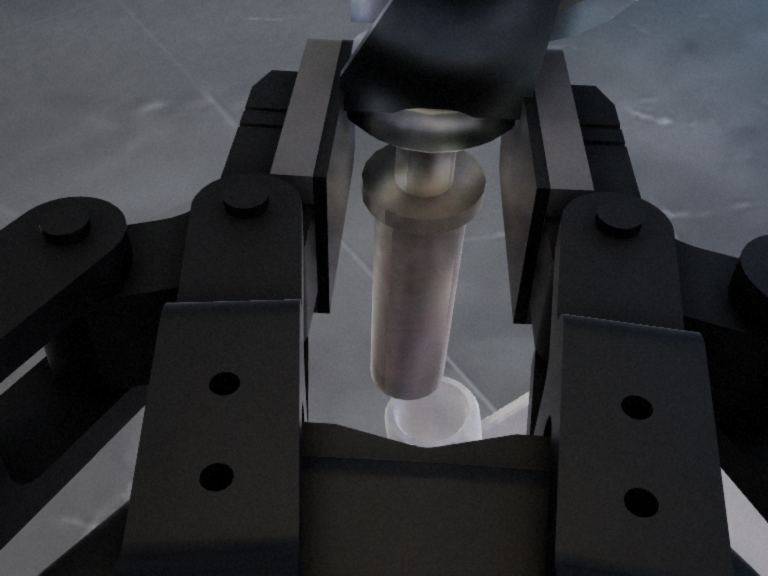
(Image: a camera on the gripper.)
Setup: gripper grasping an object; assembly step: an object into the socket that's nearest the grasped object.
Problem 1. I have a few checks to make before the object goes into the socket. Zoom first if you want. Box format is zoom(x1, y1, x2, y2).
zoom(230, 150, 550, 470)
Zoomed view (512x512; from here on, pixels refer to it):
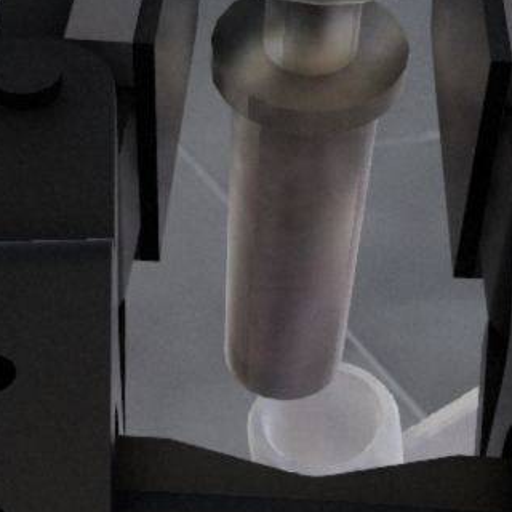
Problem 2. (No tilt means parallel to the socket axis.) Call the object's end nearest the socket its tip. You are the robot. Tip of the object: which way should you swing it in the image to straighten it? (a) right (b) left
a
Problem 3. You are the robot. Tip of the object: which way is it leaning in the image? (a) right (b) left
b
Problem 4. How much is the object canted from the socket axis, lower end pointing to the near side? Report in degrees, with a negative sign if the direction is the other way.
-5
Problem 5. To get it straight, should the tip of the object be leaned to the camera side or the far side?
Lean it 5° to the camera side.
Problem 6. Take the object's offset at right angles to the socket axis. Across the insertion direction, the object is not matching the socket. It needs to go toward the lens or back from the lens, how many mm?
Back from the lens, 1 mm.
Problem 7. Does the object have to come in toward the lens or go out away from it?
out
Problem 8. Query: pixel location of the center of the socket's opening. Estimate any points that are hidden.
[322, 416]
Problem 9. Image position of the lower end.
[282, 362]
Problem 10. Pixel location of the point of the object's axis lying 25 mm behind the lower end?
[297, 233]
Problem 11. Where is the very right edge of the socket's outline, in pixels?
[380, 408]
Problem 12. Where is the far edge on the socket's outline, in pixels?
[315, 371]
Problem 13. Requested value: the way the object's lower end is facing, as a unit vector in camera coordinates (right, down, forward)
[-0.05, 0.65, 0.76]
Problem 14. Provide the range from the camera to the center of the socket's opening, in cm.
18.9 cm
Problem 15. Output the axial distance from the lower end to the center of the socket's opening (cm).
1.3
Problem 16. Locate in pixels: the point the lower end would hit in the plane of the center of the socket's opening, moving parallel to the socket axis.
[291, 424]
